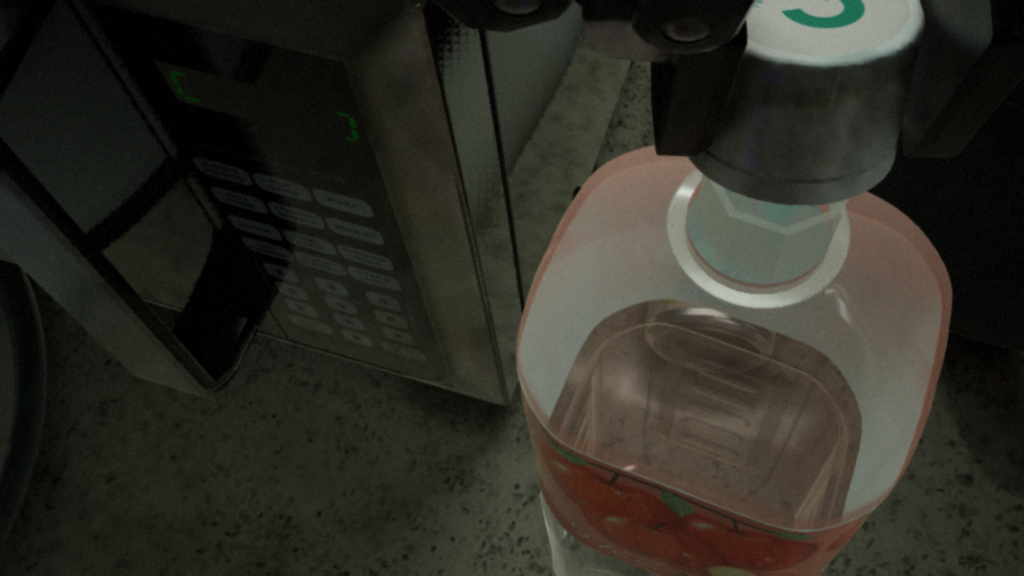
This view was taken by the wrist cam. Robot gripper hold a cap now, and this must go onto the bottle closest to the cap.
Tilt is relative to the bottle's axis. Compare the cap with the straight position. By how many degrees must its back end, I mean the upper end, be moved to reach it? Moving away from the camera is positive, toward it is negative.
-20.3°
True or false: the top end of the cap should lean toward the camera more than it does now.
True
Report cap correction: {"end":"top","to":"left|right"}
{"end":"top","to":"right"}
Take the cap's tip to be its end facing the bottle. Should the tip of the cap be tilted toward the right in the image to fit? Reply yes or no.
no
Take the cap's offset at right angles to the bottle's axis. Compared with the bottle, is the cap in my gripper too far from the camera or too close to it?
It's too close to the camera.
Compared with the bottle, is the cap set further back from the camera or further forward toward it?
Further forward
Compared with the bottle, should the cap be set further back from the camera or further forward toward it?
Further back
